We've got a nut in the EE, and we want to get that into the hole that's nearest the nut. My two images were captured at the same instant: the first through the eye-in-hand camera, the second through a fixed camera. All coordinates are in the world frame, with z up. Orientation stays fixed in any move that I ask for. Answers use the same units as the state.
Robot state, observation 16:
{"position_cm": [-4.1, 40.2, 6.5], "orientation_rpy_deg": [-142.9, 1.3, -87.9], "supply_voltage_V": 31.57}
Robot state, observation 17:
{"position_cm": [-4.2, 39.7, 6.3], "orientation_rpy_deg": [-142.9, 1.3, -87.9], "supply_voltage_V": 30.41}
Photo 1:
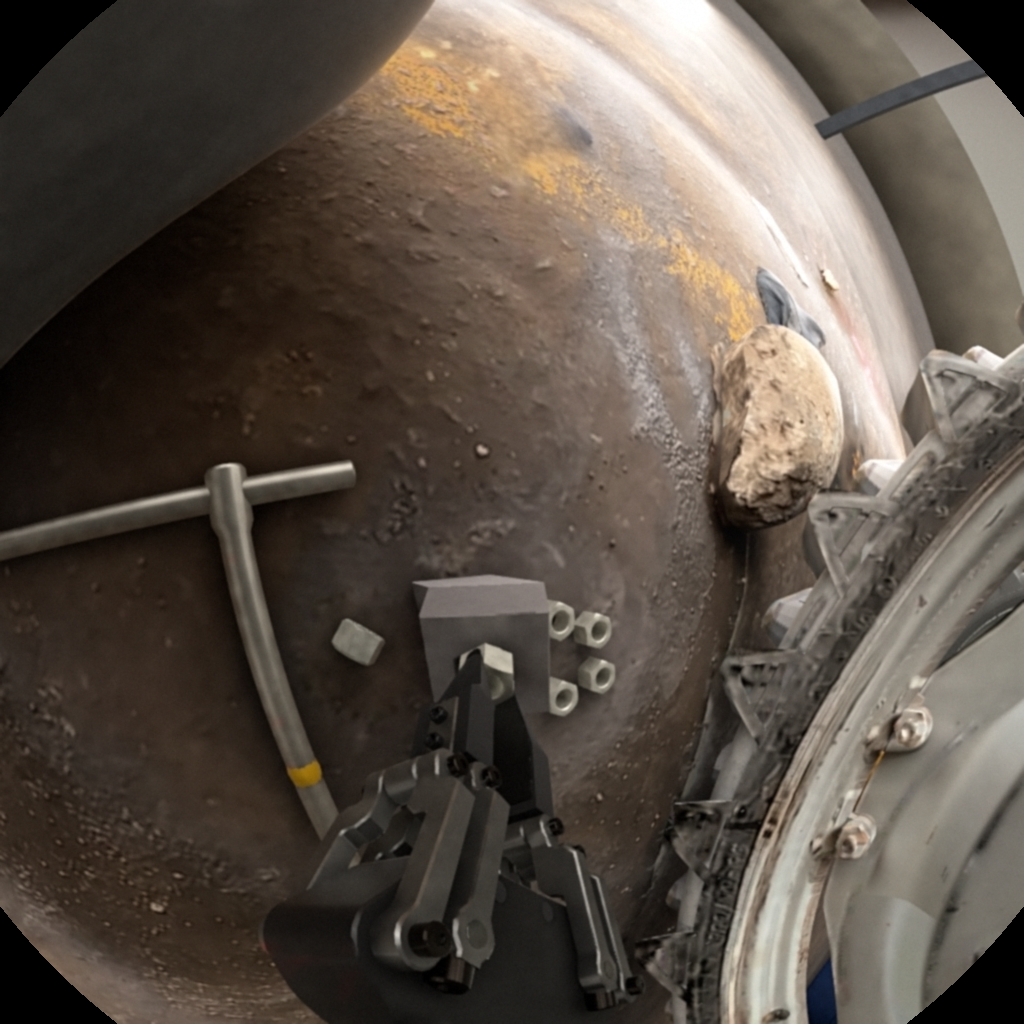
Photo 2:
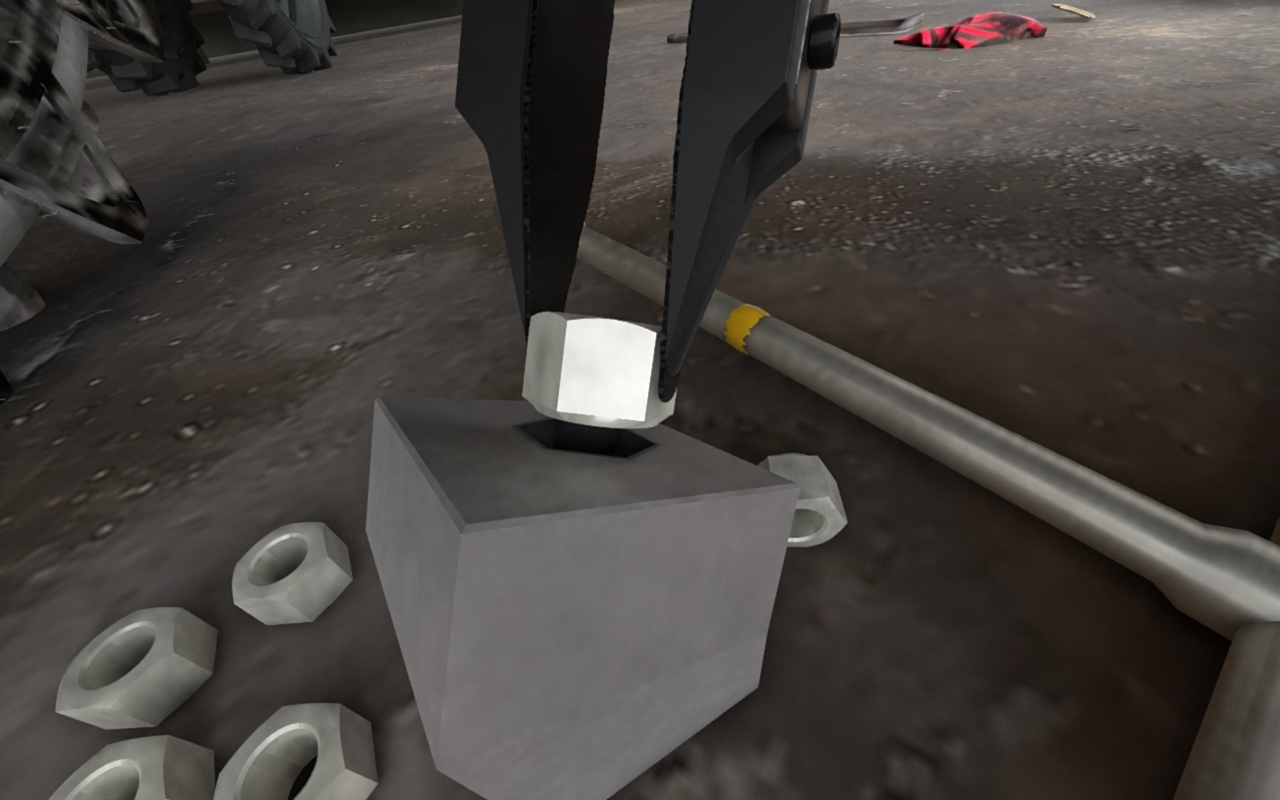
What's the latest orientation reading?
[-142.9, 1.3, -87.9]

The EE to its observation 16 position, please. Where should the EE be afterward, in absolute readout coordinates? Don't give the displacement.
[-4.1, 40.2, 6.5]
